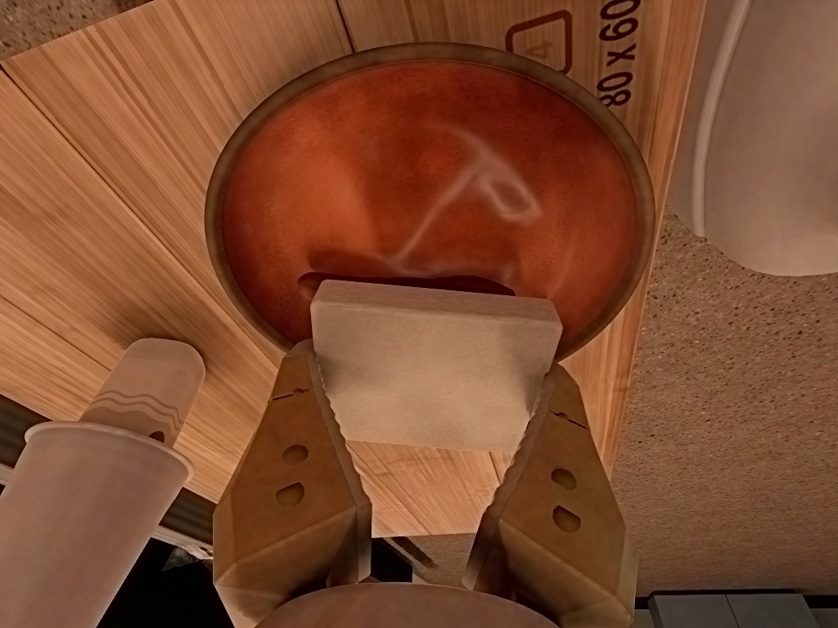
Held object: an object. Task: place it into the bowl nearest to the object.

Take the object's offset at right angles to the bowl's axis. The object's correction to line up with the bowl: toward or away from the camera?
Toward

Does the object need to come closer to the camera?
Yes.

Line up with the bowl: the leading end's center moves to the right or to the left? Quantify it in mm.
Left, 3 mm

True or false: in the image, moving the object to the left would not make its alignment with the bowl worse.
True

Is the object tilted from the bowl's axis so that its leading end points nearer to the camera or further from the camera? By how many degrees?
Further, 13°

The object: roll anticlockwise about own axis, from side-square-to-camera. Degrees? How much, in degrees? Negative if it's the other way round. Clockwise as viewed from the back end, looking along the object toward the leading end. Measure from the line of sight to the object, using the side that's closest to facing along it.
-4

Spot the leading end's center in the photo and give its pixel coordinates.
(430, 359)

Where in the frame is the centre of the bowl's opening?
(425, 285)

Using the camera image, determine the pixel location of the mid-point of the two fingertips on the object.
(429, 357)

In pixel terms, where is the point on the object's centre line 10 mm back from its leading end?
(430, 375)

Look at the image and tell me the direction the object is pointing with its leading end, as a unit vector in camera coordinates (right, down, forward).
[0.04, -0.56, 0.82]

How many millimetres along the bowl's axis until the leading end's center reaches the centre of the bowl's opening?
36 mm

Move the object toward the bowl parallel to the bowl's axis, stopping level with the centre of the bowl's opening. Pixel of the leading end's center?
(430, 303)

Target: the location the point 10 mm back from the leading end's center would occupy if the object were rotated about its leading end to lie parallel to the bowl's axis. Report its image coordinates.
(430, 378)
